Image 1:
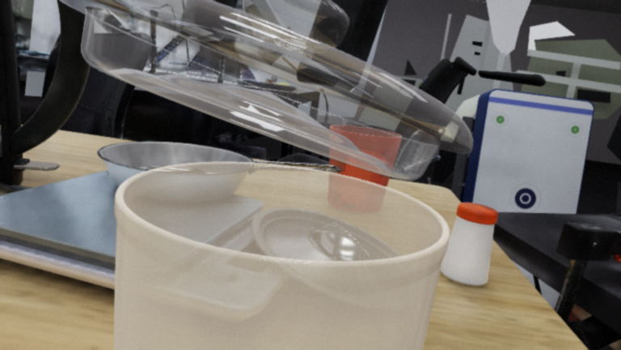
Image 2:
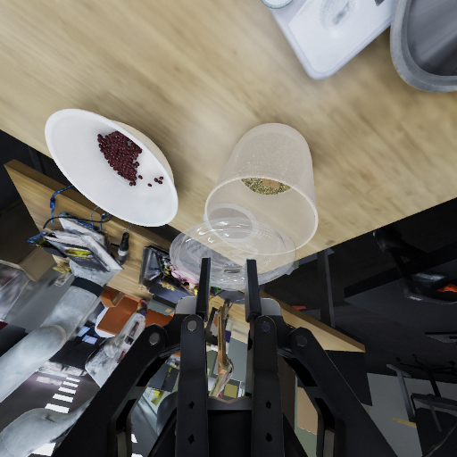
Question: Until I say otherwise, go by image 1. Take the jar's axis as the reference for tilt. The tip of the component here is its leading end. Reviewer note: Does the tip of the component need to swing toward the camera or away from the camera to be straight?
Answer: The tip needs to swing 5° away from the camera.
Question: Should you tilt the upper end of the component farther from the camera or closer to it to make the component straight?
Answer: closer
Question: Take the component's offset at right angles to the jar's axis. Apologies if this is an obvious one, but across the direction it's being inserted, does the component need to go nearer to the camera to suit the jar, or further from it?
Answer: further
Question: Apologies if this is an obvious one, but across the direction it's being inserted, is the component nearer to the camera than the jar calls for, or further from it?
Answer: nearer
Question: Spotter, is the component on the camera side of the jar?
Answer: Yes
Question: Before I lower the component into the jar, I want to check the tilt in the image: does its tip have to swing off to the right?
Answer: Yes
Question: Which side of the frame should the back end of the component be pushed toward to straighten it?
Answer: Left
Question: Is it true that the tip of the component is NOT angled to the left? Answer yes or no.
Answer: no
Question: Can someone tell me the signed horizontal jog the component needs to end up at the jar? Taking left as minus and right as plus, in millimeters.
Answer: +9.4 mm
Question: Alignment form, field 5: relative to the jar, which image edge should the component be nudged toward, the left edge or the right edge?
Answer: Right edge
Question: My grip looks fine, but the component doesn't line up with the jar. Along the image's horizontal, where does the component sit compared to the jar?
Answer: To the left of it.
